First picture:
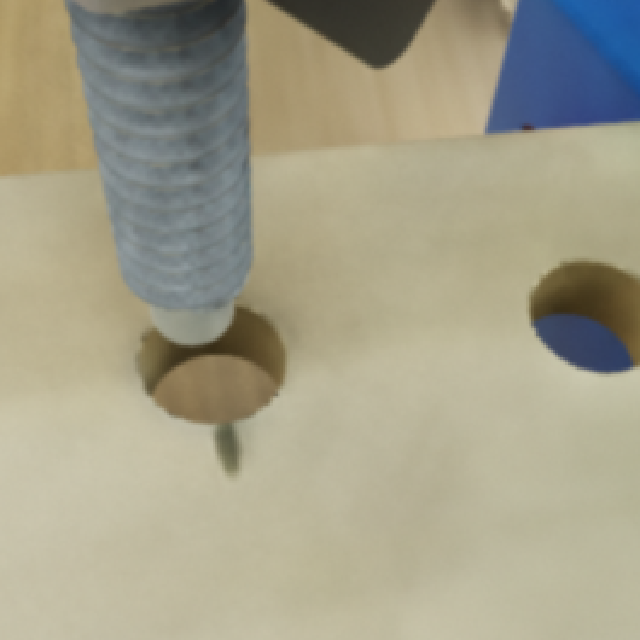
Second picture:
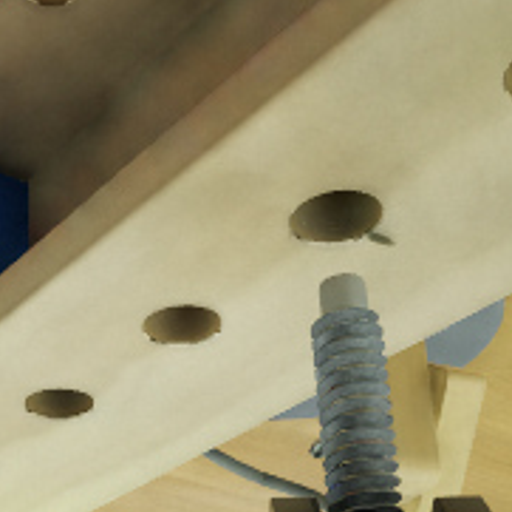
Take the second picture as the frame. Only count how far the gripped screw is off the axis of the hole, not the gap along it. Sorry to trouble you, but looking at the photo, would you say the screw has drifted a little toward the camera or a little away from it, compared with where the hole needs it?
away
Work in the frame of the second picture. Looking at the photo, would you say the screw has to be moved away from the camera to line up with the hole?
No
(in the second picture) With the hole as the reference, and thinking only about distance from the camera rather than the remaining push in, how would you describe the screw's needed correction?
Closer to the camera
